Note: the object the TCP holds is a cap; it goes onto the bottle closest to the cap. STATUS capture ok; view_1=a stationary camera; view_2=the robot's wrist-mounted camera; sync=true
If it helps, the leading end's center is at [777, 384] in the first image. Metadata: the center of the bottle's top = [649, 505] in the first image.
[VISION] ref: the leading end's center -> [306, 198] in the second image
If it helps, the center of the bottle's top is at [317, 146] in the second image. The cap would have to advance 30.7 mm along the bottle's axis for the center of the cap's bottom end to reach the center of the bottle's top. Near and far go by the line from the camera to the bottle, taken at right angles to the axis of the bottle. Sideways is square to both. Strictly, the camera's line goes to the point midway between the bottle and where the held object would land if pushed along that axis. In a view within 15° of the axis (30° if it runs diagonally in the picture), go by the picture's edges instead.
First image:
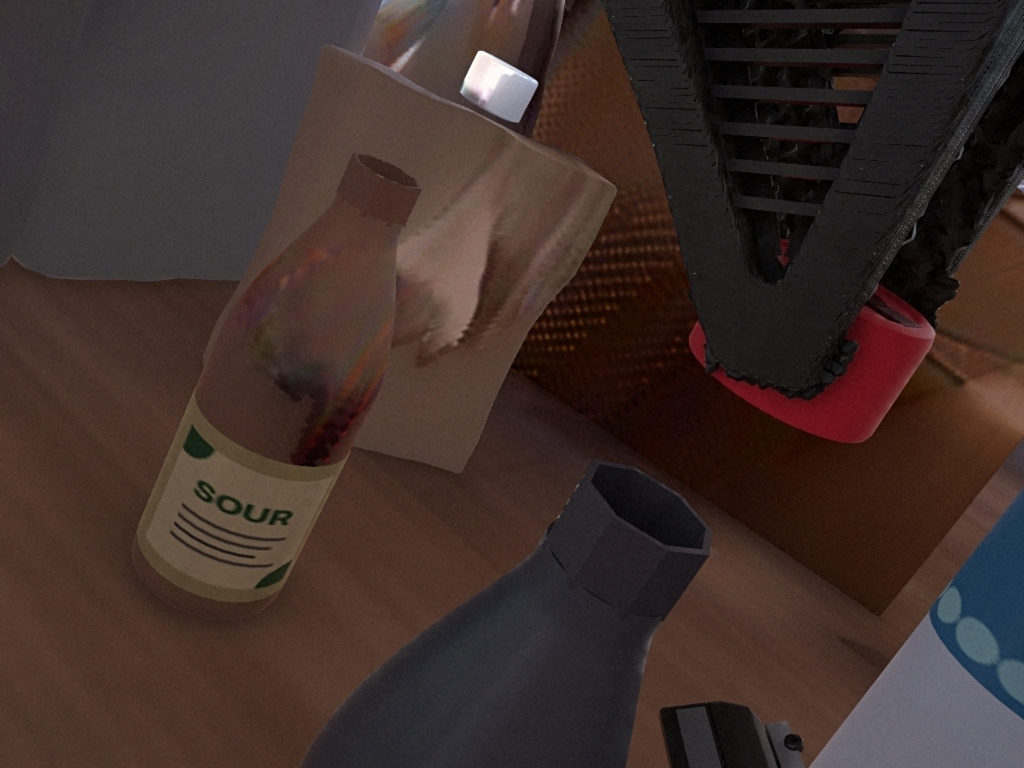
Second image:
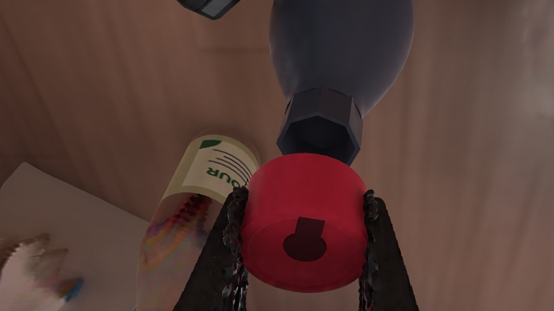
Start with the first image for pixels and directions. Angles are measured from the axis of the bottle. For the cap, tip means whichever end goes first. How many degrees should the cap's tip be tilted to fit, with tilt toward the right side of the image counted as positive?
-2.5°
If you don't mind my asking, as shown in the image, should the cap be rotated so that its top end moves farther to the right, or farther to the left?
Its top end should move 2.5° farther to the right.
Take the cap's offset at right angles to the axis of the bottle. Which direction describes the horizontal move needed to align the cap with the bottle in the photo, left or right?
Left
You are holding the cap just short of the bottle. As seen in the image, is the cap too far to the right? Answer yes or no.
Yes
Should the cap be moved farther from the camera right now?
Yes
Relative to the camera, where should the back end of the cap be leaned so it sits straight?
Away from the camera
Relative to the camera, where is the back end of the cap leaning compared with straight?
Toward the camera
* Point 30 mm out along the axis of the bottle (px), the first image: [741, 362]
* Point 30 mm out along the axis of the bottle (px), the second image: [304, 214]
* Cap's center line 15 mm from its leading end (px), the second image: [303, 242]
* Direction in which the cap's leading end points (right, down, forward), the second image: [0.10, -0.66, 0.75]
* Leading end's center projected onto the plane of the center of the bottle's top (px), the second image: [320, 128]
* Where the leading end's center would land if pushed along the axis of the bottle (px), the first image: [678, 532]
